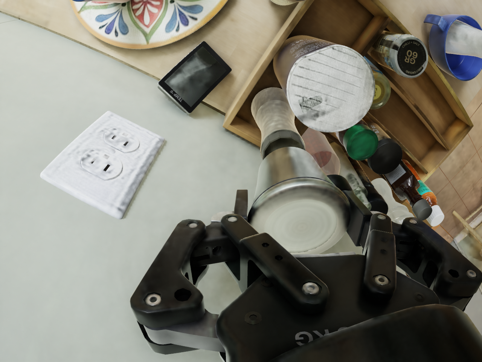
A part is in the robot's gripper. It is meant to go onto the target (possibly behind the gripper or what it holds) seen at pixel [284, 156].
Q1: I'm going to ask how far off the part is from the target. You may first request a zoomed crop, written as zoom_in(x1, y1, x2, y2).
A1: zoom_in(170, 80, 360, 270)
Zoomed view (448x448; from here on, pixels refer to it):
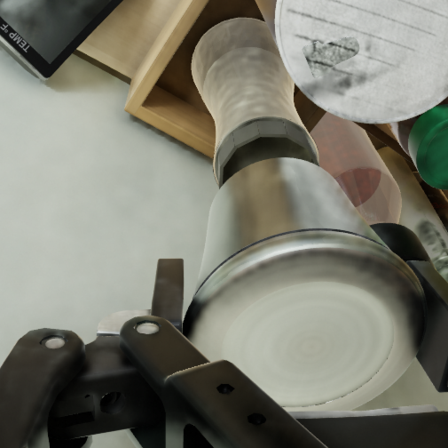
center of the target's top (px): [269, 179]
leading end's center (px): [278, 220]
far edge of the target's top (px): [278, 220]
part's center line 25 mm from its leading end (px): [289, 265]
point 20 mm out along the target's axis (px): [275, 205]
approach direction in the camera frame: [0.03, -0.60, 0.80]
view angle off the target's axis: 32°
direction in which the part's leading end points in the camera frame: [0.03, -0.56, 0.83]
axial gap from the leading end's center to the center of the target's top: 49.9 mm
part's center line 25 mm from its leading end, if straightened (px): [288, 268]
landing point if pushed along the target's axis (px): [263, 151]

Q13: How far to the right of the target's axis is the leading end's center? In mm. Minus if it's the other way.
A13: -0.1

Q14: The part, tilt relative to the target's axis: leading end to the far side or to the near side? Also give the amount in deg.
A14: 2° to the far side

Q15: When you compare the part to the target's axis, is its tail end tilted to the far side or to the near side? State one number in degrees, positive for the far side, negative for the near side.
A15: -2

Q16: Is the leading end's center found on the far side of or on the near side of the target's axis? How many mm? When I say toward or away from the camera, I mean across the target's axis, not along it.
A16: 14.1 mm to the near side

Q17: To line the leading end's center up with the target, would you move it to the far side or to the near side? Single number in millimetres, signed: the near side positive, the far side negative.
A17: -14.1
